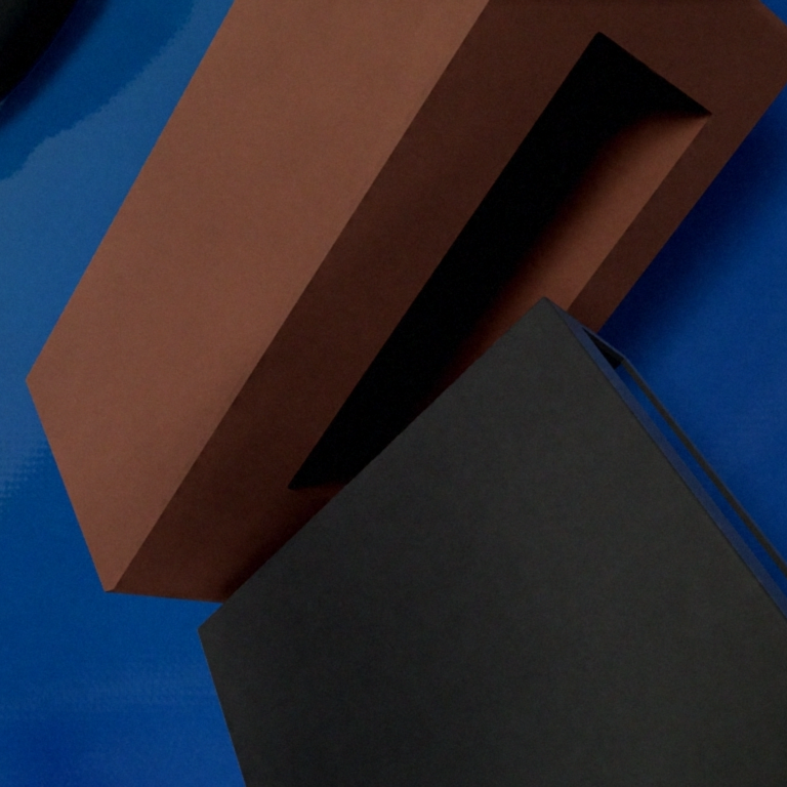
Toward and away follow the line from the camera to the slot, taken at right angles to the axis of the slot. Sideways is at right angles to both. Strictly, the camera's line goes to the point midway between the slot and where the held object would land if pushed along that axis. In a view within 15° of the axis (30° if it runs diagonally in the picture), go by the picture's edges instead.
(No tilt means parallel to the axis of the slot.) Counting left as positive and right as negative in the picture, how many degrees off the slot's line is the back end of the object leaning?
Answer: 6°
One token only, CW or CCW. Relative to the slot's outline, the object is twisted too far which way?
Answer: CW
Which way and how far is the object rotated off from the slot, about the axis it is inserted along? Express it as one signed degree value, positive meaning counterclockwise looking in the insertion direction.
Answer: -9°
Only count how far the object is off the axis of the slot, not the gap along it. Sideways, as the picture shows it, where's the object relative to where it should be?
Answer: Too far left
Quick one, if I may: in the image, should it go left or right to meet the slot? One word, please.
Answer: right
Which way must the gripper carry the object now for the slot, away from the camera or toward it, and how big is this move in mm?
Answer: Toward the camera, 8.7 mm.
